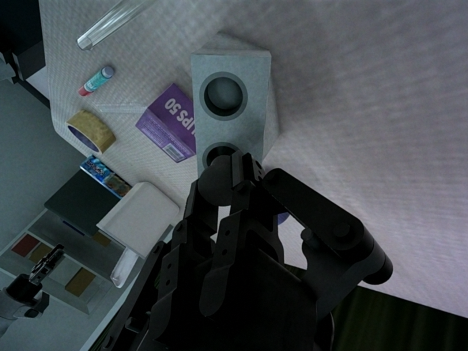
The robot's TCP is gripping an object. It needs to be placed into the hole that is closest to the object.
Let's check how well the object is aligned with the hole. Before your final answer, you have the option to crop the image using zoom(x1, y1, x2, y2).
zoom(170, 120, 270, 220)
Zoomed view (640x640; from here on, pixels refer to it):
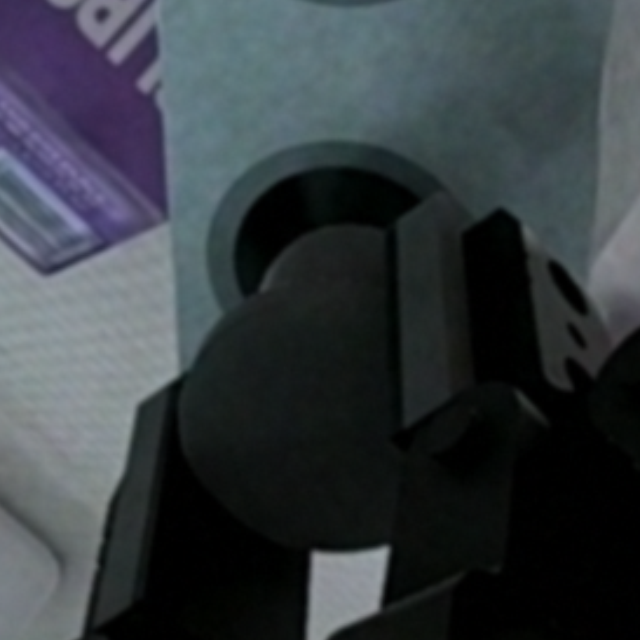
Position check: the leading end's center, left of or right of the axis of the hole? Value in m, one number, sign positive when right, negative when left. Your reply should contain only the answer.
0.002
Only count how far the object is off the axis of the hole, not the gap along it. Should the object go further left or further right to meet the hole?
left
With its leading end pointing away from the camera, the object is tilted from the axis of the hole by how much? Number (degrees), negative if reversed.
0
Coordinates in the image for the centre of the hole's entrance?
(341, 266)
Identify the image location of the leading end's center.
(355, 304)
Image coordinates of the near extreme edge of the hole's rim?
(361, 168)
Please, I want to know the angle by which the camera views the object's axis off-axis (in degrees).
29°
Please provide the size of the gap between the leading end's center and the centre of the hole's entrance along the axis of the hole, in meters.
0.008 m
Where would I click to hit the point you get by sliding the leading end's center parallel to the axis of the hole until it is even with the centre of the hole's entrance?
(361, 270)
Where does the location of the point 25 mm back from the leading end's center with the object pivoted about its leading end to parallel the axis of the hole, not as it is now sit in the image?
(331, 424)
